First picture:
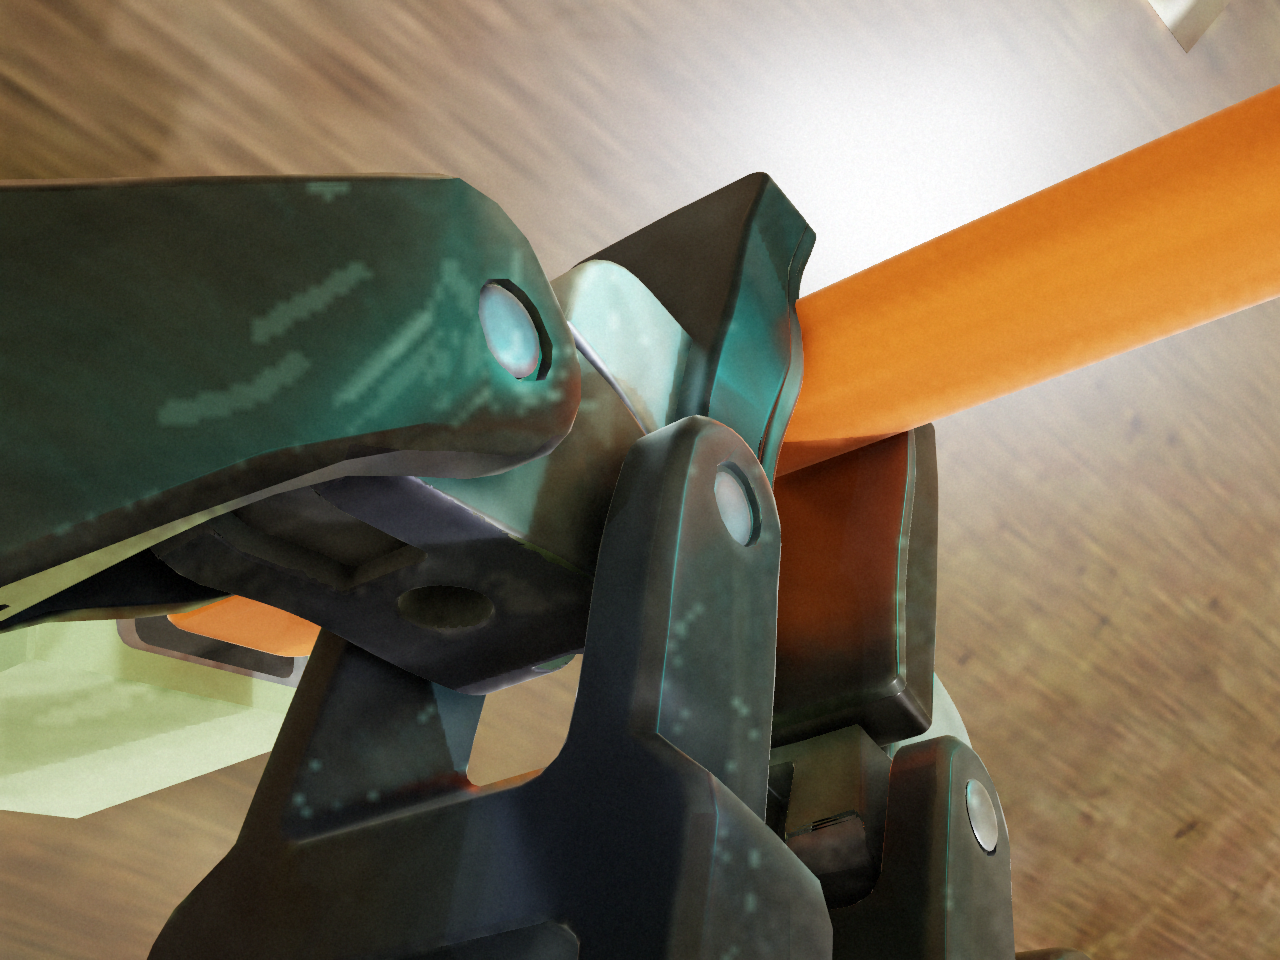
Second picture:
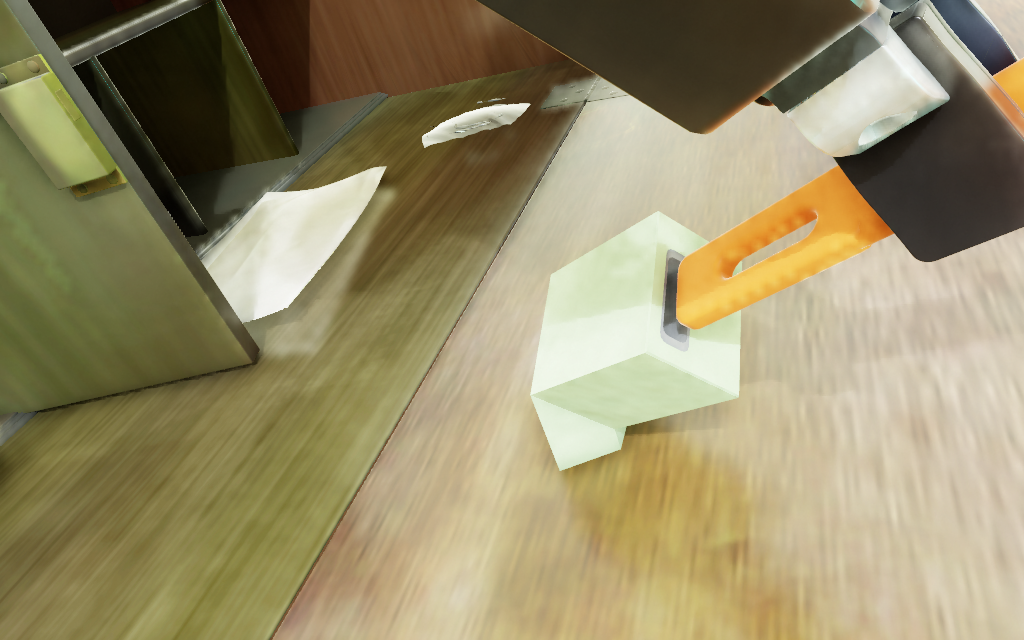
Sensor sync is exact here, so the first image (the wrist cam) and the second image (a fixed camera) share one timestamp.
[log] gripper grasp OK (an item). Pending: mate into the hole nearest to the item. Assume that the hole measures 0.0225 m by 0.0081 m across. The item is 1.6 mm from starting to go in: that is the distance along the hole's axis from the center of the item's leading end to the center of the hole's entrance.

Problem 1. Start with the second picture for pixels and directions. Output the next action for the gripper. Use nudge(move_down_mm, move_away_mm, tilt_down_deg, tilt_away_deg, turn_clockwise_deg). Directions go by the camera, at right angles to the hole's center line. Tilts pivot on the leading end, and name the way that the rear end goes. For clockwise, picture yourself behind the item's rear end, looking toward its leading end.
nudge(-0.1, -0.2, 4, 0, -1)
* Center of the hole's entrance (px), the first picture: [219, 628]
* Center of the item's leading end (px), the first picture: [228, 621]
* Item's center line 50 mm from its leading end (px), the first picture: [581, 477]
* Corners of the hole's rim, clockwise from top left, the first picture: [136, 569], [293, 616], [294, 681], [133, 640]
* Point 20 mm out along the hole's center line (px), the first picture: [351, 573]
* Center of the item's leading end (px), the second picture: [682, 297]
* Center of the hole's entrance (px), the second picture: [677, 299]
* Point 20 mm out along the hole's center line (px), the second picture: [741, 270]
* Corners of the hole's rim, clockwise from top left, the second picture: [668, 254], [691, 267], [686, 345], [662, 333]
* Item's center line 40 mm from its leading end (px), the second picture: [823, 220]
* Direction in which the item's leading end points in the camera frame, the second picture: [-0.52, 0.36, 0.78]
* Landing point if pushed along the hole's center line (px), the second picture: [678, 299]
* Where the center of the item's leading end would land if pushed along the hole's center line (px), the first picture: [218, 626]
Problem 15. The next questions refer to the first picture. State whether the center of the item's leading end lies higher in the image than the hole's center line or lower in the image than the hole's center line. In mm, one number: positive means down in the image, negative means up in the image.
-0.2
